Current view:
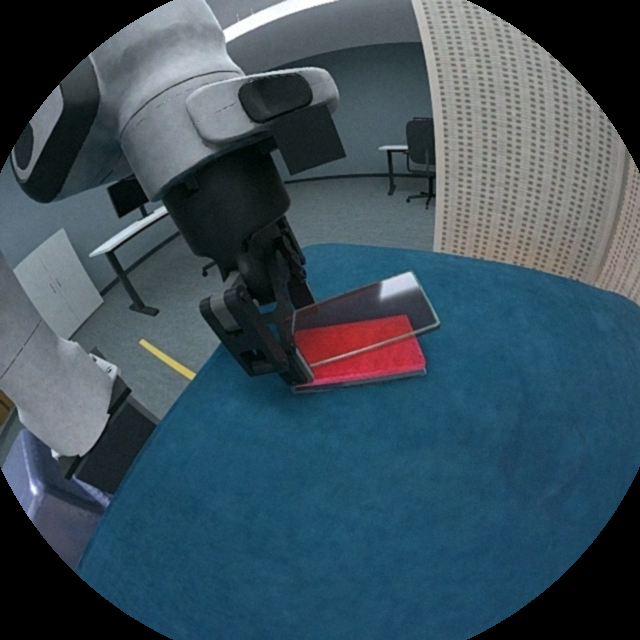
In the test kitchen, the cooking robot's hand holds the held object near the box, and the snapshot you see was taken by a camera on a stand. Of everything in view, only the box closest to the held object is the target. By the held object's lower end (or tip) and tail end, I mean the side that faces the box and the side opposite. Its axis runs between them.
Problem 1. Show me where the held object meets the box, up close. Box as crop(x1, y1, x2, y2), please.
crop(210, 220, 450, 460)
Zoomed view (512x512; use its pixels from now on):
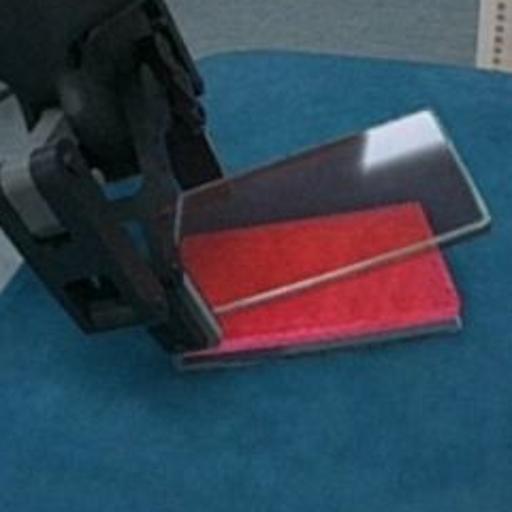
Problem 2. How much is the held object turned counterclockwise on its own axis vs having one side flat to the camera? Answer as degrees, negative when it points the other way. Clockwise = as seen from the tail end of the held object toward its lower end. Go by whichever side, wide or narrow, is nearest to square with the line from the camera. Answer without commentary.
-11
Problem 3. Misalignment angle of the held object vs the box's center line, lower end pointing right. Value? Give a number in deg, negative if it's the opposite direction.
16
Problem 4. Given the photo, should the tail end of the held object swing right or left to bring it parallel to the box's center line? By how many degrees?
right, 16°
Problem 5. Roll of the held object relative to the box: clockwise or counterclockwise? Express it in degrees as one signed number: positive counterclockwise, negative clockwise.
-1
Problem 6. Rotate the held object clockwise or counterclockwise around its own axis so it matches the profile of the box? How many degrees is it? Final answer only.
counterclockwise, 1°
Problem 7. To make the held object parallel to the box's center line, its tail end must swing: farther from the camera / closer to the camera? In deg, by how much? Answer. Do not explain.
closer, 1°
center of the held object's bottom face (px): [314, 213]
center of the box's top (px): [311, 268]
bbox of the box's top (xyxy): [177, 201, 461, 346]
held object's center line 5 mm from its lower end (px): [310, 204]
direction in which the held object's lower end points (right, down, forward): [0.43, 0.68, 0.59]
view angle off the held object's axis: 50°
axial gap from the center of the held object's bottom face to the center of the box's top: 33.8 mm
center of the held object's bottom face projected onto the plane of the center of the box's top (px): [318, 268]
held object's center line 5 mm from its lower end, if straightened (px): [313, 203]
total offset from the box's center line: 3.4 mm
